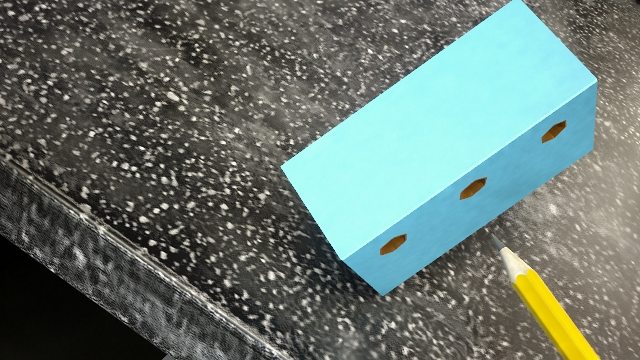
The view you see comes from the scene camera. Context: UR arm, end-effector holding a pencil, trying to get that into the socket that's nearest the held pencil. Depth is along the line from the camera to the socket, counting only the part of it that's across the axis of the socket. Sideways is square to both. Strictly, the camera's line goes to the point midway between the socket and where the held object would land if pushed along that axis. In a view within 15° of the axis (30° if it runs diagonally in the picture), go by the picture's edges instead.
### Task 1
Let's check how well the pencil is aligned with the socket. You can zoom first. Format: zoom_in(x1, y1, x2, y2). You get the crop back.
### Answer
zoom_in(400, 130, 590, 320)
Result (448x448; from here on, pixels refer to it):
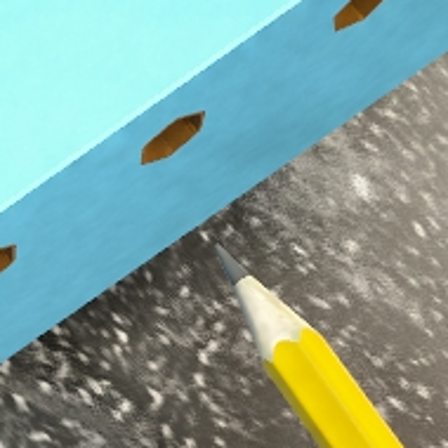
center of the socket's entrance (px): (172, 138)
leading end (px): (215, 245)
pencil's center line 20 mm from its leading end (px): (316, 385)
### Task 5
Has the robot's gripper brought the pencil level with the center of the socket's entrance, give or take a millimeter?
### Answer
no
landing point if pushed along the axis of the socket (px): (148, 158)
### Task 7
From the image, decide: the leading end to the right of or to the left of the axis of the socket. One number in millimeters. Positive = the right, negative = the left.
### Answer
-3.7
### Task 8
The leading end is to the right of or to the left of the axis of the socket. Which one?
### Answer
left
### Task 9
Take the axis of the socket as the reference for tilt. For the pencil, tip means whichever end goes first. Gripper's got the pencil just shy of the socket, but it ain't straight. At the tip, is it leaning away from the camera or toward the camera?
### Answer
Away
